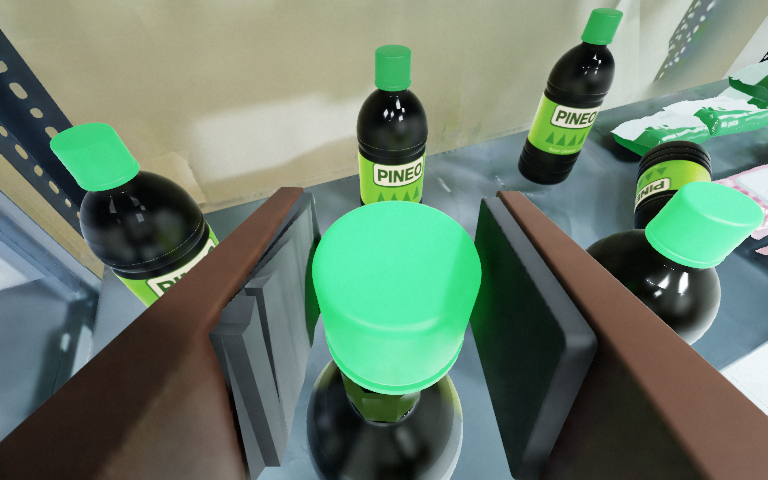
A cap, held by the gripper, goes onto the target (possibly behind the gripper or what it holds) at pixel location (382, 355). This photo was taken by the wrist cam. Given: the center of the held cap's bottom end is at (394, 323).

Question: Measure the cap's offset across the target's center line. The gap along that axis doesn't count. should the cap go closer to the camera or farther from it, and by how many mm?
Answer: farther from the camera, 3 mm
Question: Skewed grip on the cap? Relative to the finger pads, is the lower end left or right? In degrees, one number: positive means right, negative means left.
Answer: 0
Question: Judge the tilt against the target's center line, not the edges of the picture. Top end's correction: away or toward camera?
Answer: away
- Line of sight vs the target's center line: 23°
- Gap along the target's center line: 25 mm
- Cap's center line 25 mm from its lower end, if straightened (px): (396, 251)
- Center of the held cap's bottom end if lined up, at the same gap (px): (382, 311)
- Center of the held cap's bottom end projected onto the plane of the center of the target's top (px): (392, 367)
